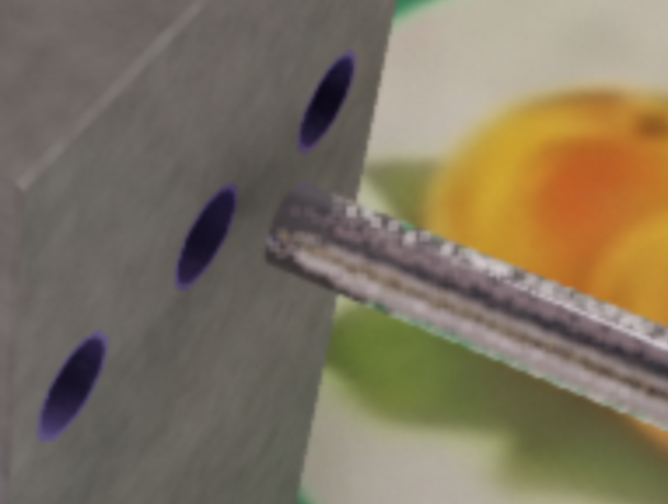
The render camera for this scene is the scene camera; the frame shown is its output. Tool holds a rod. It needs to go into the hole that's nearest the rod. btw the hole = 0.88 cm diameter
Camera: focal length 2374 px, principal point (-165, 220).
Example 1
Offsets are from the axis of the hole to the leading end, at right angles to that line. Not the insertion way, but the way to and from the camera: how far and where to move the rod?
2.5 mm closer to the camera

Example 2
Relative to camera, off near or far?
Far

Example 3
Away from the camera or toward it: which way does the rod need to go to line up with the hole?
toward

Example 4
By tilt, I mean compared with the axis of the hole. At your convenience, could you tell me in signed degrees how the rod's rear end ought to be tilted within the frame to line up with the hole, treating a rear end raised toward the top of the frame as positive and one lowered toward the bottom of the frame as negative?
-5°

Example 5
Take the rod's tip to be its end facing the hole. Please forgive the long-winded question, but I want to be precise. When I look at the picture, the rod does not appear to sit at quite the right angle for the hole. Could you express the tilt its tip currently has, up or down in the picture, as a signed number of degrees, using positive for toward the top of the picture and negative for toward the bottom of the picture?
-5°

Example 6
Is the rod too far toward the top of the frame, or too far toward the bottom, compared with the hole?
Too far toward the top

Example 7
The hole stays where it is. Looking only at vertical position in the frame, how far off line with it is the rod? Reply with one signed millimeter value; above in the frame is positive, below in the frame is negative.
+4.1 mm
